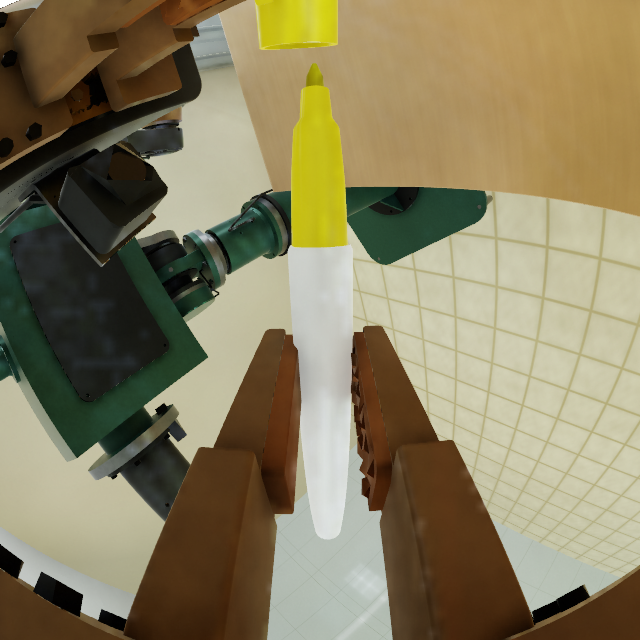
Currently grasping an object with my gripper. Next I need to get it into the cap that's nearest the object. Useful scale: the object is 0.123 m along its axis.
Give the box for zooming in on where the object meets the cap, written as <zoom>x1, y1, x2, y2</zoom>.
<zoom>210, 0, 380, 170</zoom>
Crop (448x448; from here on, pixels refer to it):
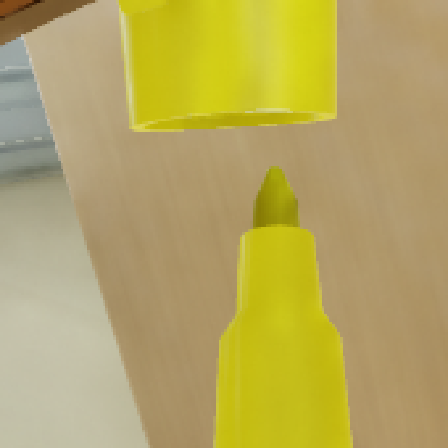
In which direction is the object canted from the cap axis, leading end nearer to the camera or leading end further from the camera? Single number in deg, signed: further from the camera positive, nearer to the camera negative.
+26
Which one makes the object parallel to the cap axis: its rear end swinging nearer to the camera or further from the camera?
Further
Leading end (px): (274, 169)
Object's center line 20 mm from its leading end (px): (282, 420)
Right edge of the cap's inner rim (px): (324, 117)
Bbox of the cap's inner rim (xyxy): [143, 111, 323, 129]
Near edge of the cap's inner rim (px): (230, 112)
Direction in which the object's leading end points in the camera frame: [-0.03, -0.94, -0.33]
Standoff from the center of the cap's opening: 3.6 mm
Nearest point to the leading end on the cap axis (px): (236, 169)
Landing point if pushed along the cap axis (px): (272, 124)
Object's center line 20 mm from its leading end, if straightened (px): (284, 414)
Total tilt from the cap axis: 26°
